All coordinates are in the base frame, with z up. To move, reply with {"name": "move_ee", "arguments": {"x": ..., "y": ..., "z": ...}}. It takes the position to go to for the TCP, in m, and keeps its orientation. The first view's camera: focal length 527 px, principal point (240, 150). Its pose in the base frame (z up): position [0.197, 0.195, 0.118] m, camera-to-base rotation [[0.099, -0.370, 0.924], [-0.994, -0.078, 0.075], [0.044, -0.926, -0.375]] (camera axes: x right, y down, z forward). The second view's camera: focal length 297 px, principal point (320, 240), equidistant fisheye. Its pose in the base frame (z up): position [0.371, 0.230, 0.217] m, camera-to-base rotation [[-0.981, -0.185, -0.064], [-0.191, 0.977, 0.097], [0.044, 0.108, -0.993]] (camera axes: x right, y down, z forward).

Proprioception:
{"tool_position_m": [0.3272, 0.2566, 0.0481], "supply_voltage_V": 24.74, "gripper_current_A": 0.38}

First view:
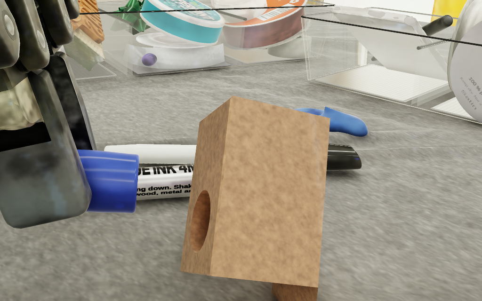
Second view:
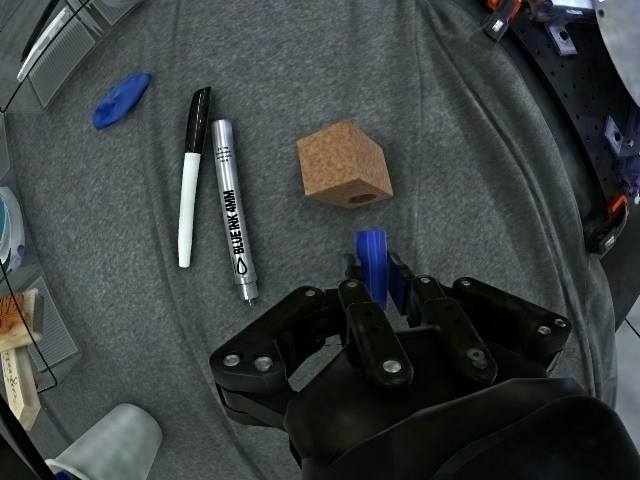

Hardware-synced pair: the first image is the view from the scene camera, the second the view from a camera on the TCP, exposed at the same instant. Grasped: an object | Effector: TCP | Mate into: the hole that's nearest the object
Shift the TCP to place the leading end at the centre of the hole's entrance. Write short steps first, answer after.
Now at [0.3272, 0.2566, 0.0481]
Move by [0.0063, -0.0176, -0.0141]
x: 0.3272 + 0.0063 = 0.3335
y: 0.2566 - 0.0176 = 0.2390
z: 0.0481 - 0.0141 = 0.0340
=> {"name": "move_ee", "arguments": {"x": 0.3335, "y": 0.2390, "z": 0.0340}}
